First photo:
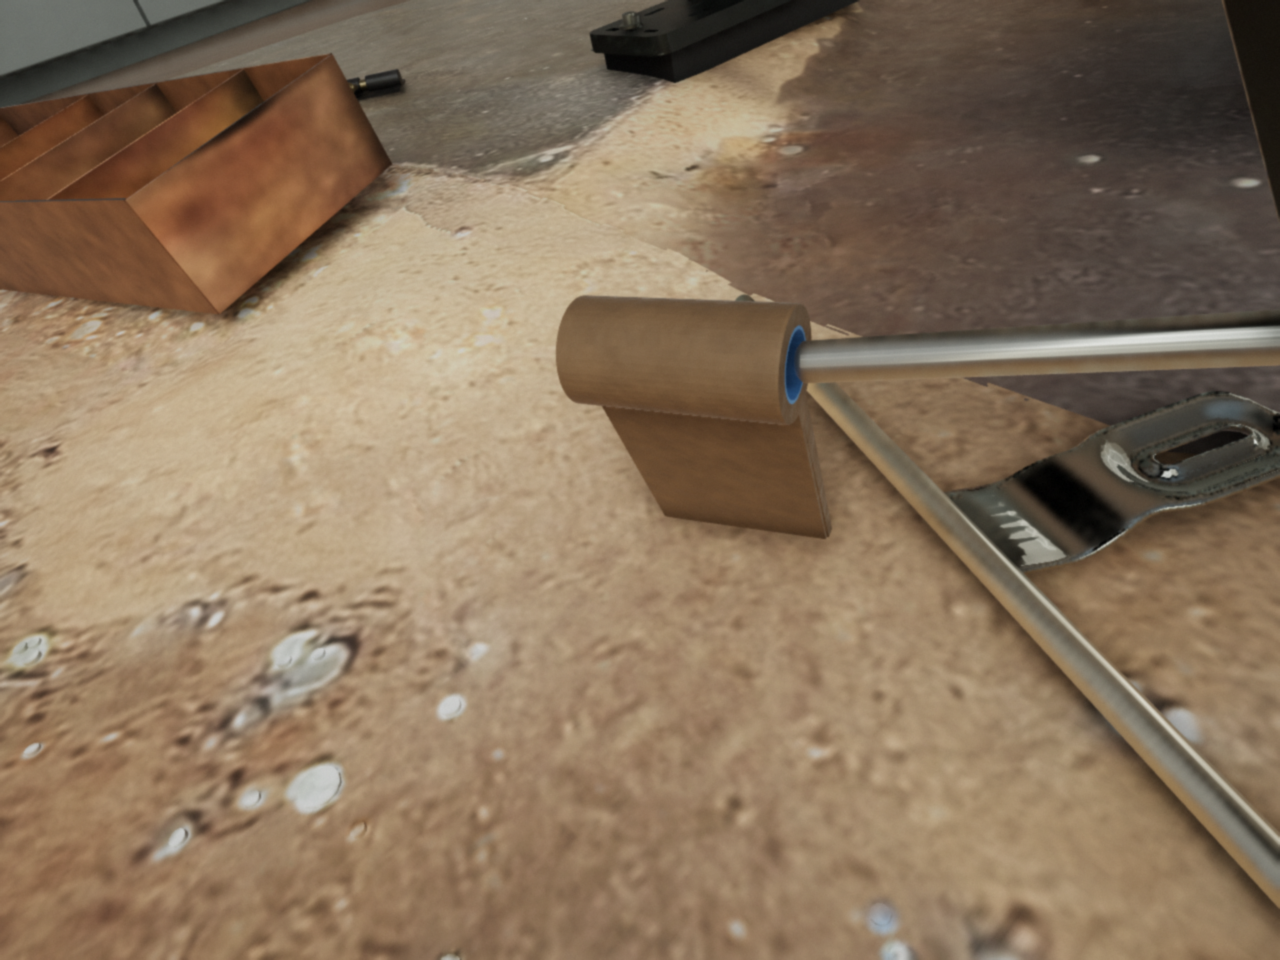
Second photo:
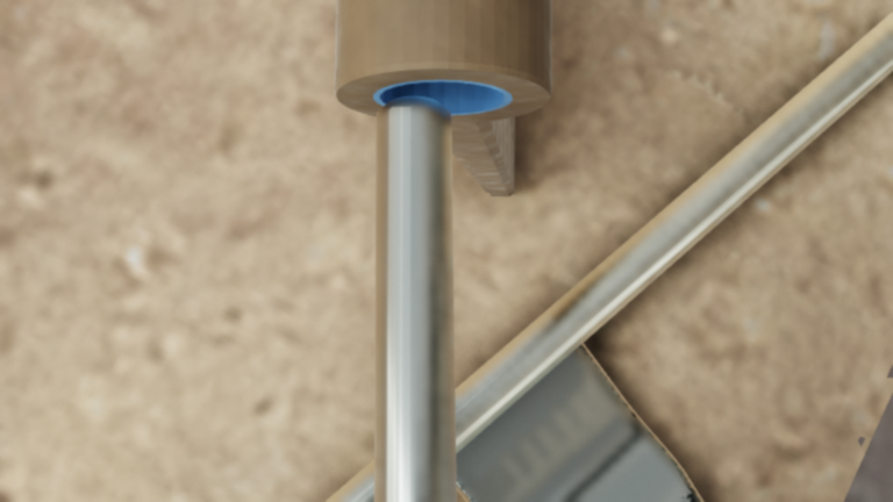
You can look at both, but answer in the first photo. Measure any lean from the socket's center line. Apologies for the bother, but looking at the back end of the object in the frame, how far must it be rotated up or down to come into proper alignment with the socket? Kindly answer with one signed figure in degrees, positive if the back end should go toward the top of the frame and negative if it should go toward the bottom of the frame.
-7°
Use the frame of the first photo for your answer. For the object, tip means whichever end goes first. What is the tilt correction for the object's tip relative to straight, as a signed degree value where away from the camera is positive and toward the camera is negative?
-4°
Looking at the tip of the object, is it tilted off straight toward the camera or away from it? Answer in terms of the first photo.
Away
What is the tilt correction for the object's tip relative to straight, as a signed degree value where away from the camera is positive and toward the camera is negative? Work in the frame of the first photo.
-4°
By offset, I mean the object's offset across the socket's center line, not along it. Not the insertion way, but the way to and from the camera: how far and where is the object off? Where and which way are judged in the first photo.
4.3 mm too close to the camera
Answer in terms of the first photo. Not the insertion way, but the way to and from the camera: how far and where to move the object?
4.3 mm farther from the camera
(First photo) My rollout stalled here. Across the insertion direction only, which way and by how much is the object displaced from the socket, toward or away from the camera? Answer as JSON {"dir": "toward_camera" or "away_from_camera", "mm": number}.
{"dir": "toward_camera", "mm": 4.3}
